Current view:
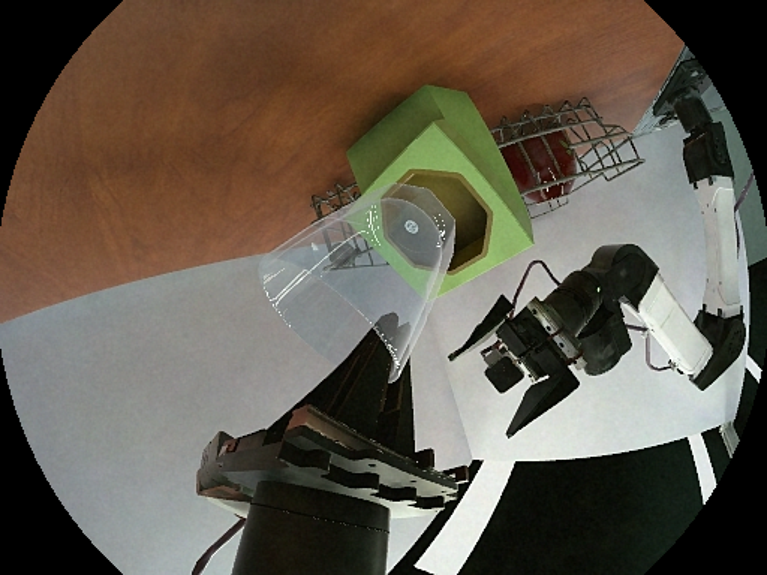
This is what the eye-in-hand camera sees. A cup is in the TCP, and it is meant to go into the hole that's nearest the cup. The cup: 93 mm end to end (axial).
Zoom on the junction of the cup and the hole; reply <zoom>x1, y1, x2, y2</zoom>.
<zoom>310, 140, 560, 390</zoom>
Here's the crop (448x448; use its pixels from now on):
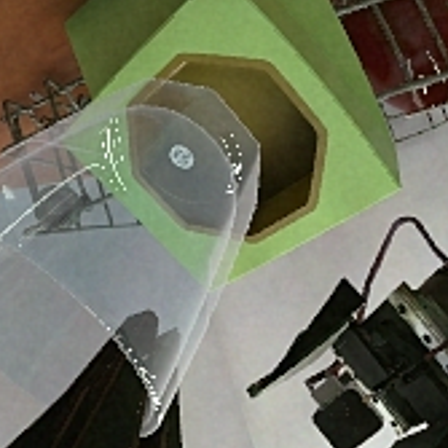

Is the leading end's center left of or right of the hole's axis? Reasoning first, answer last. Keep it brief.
Leading end at (184, 154), hole at (221, 154)
Gap along the axis ≈ 11.7 mm
Pushed straight in, it lands at (193, 141)
Its miss has a component of 29.5 px left
Scale that way ≈ 2.52 px/mm
Offset = 29.5 / 2.52 = 11.7 mm
Final answer: Left

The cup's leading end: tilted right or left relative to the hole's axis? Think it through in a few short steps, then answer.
Leading end at (184, 154)
50 mm back along its center line: (109, 237)
If it were straight, that would be at (128, 227)
The difference has a component of 21.4 px left
At about 3.16 px/mm, that's 21.4 / 3.16 = 6.8 mm
Its back end leans asin(6.8 / 50) = 8° that way, so its leading end points right
Final answer: Right

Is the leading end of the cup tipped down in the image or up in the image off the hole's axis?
Up

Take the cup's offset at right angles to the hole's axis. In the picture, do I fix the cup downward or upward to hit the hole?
Fix it downward in the picture.

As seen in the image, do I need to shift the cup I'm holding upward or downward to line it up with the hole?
downward

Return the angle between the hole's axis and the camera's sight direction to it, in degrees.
29°

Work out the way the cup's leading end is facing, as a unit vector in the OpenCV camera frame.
[0.52, -0.65, 0.56]
